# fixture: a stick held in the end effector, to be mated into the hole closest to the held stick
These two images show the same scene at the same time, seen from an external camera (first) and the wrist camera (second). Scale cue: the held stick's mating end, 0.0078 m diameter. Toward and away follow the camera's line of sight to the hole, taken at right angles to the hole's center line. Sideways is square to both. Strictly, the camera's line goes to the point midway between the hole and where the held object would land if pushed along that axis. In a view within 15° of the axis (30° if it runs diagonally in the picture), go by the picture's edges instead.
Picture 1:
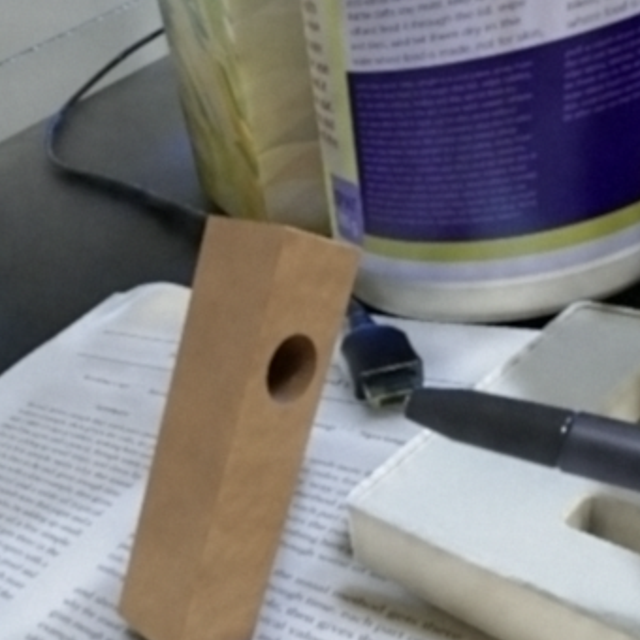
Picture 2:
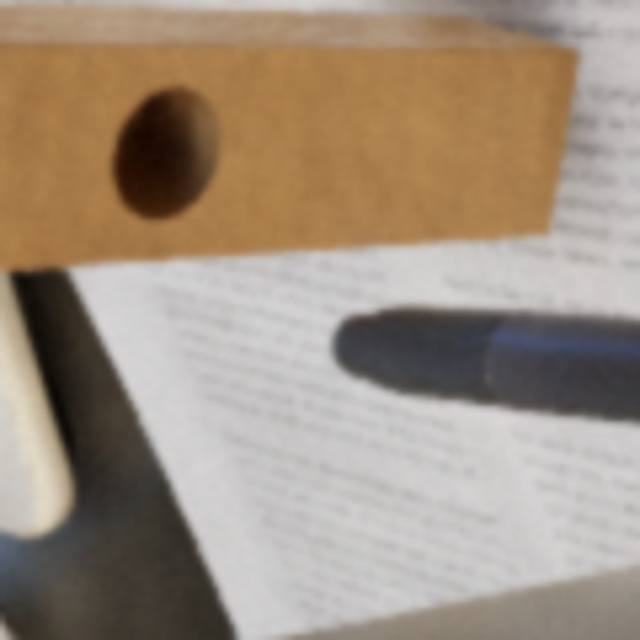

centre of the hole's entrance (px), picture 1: [292, 369]
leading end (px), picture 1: [405, 401]
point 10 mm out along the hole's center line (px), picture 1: [335, 383]
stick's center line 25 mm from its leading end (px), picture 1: [597, 448]
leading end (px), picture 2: [346, 344]
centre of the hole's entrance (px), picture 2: [168, 153]
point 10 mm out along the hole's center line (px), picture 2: [234, 179]
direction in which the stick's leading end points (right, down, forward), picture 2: [-0.68, 0.05, 0.73]
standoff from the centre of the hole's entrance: 30 mm
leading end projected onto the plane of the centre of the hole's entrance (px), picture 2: [139, 253]
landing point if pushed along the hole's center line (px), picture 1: [258, 355]

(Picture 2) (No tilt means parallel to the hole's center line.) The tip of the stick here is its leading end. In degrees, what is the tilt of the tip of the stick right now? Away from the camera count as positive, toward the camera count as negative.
+6.8°

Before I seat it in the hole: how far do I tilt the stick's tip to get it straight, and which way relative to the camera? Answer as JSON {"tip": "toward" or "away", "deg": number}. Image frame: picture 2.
{"tip": "toward", "deg": 6.8}

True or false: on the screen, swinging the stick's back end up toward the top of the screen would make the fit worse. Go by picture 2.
True

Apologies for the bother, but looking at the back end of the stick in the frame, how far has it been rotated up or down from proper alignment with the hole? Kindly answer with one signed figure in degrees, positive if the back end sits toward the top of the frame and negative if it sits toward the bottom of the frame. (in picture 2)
+12.3°

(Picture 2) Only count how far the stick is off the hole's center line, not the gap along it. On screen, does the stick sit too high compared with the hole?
No

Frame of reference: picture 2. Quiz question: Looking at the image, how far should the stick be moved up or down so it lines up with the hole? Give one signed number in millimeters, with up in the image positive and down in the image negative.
+10 mm

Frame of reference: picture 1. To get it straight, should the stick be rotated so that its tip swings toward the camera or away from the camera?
Away from the camera
